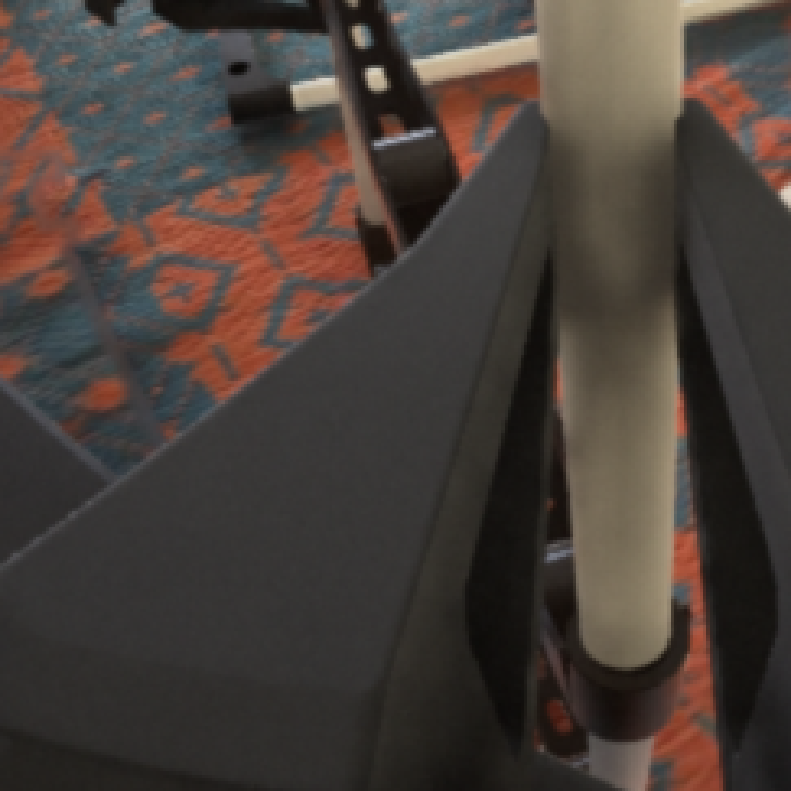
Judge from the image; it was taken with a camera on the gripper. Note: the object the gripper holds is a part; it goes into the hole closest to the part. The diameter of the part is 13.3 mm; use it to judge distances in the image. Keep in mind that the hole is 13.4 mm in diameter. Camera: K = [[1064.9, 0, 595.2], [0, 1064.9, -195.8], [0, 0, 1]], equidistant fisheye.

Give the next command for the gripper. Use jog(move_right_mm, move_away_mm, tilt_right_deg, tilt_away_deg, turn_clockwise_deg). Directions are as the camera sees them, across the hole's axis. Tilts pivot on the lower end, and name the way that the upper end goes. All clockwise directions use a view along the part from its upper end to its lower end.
jog(0.4, -0.1, 2, -9, 0)
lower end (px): [625, 633]
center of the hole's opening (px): [627, 637]
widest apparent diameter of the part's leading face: 88 px
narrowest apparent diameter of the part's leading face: 69 px
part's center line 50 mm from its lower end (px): [620, 442]
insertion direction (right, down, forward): [0.01, 0.91, 0.42]
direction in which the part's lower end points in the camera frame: [0.03, 0.96, 0.28]
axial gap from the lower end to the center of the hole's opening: 1.7 mm
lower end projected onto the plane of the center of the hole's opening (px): [625, 636]
